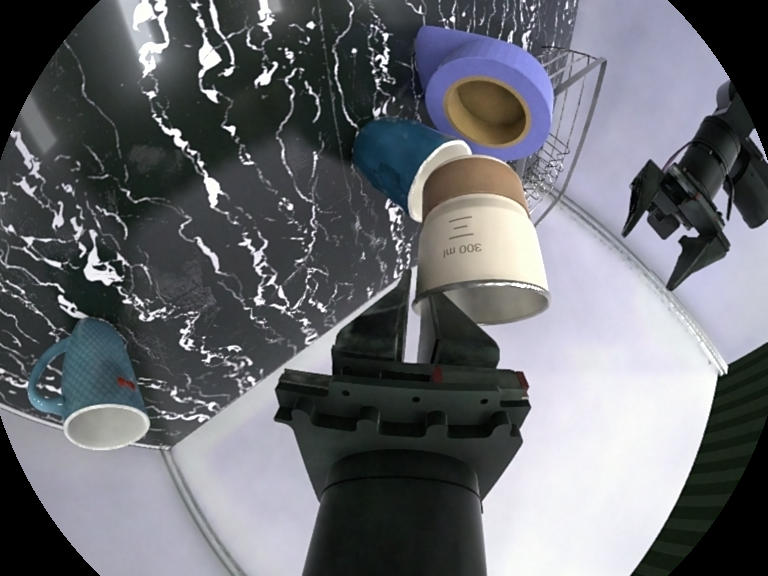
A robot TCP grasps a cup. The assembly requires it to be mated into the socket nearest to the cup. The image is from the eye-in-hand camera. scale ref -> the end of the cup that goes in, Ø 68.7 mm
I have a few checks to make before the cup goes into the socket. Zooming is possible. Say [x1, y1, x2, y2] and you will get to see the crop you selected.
[250, 0, 620, 370]
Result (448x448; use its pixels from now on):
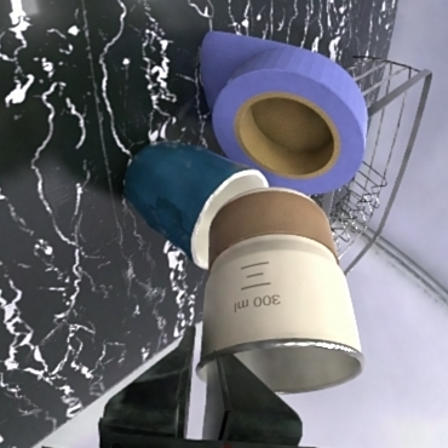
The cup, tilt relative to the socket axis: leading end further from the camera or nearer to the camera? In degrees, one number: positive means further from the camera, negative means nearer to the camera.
7
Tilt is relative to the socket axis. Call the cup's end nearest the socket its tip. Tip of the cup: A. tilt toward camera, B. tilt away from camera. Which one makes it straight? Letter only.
A
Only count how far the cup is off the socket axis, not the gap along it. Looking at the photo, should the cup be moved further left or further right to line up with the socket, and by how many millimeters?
Further left, 9 mm
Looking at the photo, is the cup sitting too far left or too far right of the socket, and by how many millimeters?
Too far right, 9 mm
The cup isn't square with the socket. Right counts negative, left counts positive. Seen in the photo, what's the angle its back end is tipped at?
-21°
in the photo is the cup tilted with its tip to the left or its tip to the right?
left
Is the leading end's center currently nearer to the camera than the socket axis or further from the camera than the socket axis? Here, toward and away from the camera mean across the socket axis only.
Nearer
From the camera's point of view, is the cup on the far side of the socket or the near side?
The near side
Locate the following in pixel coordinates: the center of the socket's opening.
[286, 138]
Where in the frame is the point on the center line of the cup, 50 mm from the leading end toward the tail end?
[277, 304]
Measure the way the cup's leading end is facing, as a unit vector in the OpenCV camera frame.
[0.07, -0.94, 0.34]
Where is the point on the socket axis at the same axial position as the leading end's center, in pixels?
[251, 224]
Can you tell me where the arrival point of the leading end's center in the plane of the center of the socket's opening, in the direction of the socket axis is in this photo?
[299, 139]
